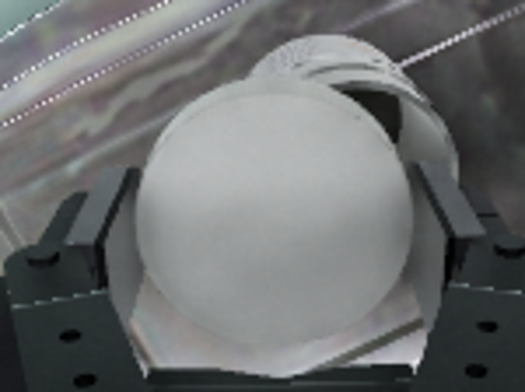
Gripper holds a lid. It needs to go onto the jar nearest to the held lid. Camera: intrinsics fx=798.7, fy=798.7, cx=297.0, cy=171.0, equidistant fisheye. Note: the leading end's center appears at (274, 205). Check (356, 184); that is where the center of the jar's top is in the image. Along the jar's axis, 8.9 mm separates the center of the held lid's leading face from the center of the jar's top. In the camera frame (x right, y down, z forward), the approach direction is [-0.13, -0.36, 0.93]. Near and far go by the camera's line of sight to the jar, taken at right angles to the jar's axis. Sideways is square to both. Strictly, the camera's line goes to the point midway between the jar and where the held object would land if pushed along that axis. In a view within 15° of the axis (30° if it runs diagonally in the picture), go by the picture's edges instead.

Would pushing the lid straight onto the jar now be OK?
No. Tilt the lid's back end 5° right, pivoting on its leading end. Shift the lid 17.4 mm right and 6.5 mm away from the camera. Then push it straight on.
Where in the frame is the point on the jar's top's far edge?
(388, 271)
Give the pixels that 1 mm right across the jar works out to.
4.7
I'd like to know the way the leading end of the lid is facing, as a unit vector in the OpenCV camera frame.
[-0.03, -0.36, 0.93]
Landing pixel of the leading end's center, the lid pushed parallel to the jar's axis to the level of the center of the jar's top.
(269, 188)
